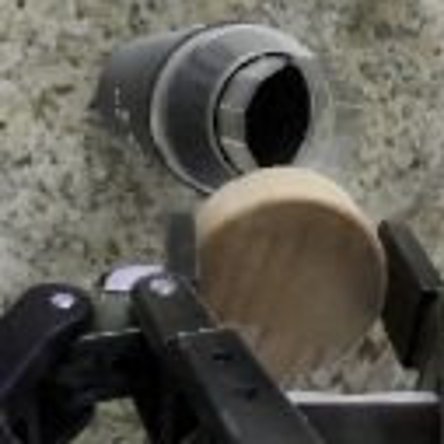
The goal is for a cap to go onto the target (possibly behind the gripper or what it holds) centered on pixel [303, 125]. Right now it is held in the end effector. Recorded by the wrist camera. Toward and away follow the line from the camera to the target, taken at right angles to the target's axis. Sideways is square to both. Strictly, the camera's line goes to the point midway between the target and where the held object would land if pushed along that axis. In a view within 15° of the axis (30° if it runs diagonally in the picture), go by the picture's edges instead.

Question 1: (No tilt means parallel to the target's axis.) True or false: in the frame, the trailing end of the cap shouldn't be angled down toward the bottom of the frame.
True

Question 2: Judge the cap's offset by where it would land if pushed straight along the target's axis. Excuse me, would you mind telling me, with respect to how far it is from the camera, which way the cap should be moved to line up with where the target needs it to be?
Farther from the camera

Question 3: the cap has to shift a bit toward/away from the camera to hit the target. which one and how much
away, 4.9 mm

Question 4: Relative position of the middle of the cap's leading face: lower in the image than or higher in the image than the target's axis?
lower

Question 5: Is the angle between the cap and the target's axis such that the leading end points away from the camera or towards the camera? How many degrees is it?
away, 10°

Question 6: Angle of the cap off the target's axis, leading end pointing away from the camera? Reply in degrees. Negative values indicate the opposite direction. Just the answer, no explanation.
10
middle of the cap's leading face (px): (277, 254)
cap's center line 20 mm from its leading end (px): (288, 287)
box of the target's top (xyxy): [238, 57, 363, 193]
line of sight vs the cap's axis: 25°
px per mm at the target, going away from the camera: 3.0
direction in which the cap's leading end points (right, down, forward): [0.01, -0.39, 0.92]

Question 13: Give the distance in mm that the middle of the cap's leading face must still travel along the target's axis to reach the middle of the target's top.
Unclear from this far: probably 16 to 38 mm. A closer look would help.
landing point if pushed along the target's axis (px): (242, 229)
